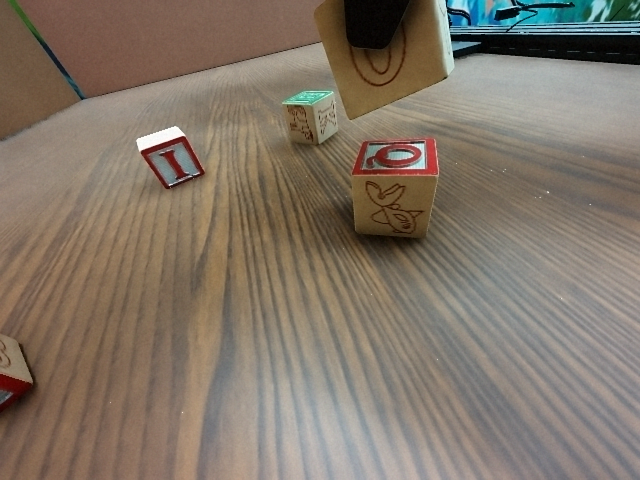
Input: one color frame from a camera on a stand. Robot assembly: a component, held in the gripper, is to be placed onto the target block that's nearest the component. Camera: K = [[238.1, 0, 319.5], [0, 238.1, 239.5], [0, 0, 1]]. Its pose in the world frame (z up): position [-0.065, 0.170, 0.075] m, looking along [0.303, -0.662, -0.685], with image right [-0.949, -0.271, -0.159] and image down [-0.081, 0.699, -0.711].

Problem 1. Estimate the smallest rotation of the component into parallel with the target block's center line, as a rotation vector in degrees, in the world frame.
[-11, -18, 0]
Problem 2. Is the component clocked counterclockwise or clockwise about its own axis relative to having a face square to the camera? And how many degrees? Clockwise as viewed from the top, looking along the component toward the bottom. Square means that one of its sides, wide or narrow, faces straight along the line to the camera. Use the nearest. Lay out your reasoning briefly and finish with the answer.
Across its bottom, its midline runs from [362, 112] to [452, 73]
Square to the camera, that would run from [360, 114] to [451, 72]
So it's rolled about 13° clockwise
=> Clockwise, 13°
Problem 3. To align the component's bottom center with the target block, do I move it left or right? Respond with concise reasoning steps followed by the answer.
Bottom at [402, 95], target block at [395, 154]
Gap along the axis ≈ 20.0 mm
Pushed straight on, it lands at [398, 151]
Its miss has a component of 2.9 px right
Scale that way ≈ 2.67 px/mm
Offset = 2.9 / 2.67 = 1.1 mm
=> Left
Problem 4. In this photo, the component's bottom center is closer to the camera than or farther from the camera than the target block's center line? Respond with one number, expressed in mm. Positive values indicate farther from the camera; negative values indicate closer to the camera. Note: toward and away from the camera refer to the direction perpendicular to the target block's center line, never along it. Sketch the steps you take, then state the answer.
Bottom at [402, 95], target block at [395, 154]
Gap along the axis ≈ 20.0 mm
Pushed straight on, it lands at [398, 151]
Its miss has a component of 2.8 px farther from the camera
Scale that way ≈ 1.16 px/mm
Offset = 2.8 / 1.16 = 2.4 mm
=> 2.4
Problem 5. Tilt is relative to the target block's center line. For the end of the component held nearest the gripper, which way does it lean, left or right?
left
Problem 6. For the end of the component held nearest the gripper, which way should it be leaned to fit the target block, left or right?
right
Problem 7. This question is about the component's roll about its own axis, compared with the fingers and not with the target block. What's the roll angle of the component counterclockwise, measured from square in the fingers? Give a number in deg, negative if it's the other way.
-10
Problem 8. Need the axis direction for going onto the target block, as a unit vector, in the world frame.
[0.00, 0.00, -1.00]
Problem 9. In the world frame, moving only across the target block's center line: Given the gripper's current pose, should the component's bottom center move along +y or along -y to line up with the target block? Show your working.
Move right ≈ -1.1 mm, along [-1.00, -0.03, 0.00]
Move farther from the camera ≈ -2.4 mm, along [0.03, -1.00, 0.00]
y: -1.1 × -0.03 + -2.4 × -1.0 = 2.4 mm
=> +y
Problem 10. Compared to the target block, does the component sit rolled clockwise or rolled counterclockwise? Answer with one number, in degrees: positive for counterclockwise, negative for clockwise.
-9
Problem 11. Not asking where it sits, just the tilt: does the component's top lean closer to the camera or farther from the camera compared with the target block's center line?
Farther
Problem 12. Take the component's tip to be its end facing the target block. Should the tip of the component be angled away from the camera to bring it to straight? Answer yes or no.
yes
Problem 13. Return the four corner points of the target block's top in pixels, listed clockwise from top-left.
[362, 140], [435, 136], [440, 174], [349, 174]
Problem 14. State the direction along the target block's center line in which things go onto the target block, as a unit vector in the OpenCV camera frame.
[0.16, 0.71, 0.69]
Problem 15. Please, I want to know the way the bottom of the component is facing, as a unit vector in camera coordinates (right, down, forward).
[0.40, 0.81, 0.42]
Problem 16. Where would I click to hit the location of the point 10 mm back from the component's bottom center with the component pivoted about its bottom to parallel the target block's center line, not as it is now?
[404, 58]
